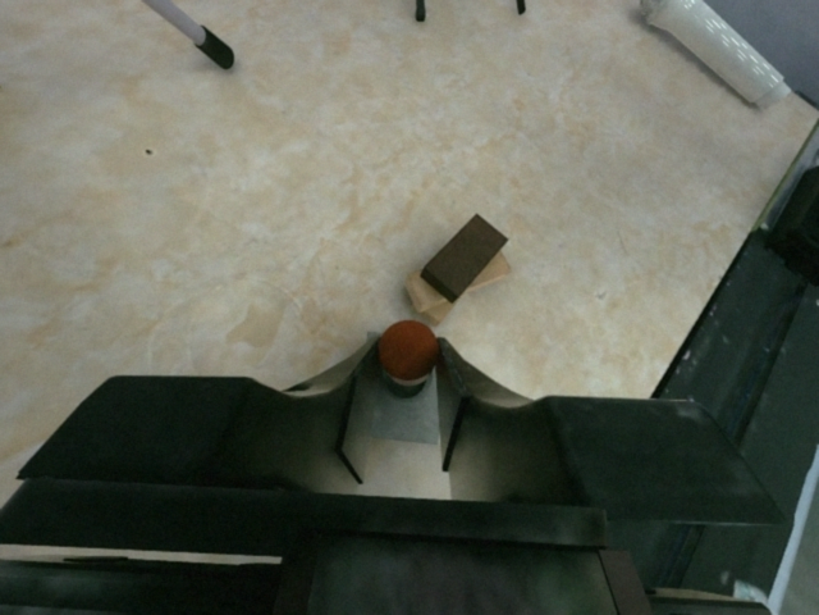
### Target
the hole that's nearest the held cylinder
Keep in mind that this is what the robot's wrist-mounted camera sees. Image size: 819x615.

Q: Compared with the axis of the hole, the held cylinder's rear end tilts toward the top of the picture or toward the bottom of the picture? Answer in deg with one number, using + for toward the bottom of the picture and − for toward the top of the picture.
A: -4.1
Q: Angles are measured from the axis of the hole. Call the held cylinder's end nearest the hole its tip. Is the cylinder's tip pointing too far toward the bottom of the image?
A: Yes
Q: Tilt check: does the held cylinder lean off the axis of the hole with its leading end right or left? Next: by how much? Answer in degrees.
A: 9.4 deg right
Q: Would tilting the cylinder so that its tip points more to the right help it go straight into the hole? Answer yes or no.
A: no
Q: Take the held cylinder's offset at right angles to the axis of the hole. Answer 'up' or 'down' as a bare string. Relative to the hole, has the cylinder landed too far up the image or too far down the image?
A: up
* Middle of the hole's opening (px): (408, 372)
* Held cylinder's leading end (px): (409, 359)
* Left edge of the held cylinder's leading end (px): (383, 360)
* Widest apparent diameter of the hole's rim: 52 px
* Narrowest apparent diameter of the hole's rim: 50 px
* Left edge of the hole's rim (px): (383, 372)
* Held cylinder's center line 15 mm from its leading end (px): (408, 354)
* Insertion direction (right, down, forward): [-0.15, 0.29, 0.94]
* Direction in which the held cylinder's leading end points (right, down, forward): [0.01, 0.37, 0.93]
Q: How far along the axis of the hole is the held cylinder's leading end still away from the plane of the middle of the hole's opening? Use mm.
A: Unclear from nearly end-on: probably 0 to 13 mm. A look from the side would settle it.
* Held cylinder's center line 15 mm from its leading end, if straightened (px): (413, 356)
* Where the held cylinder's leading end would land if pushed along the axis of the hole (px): (407, 361)
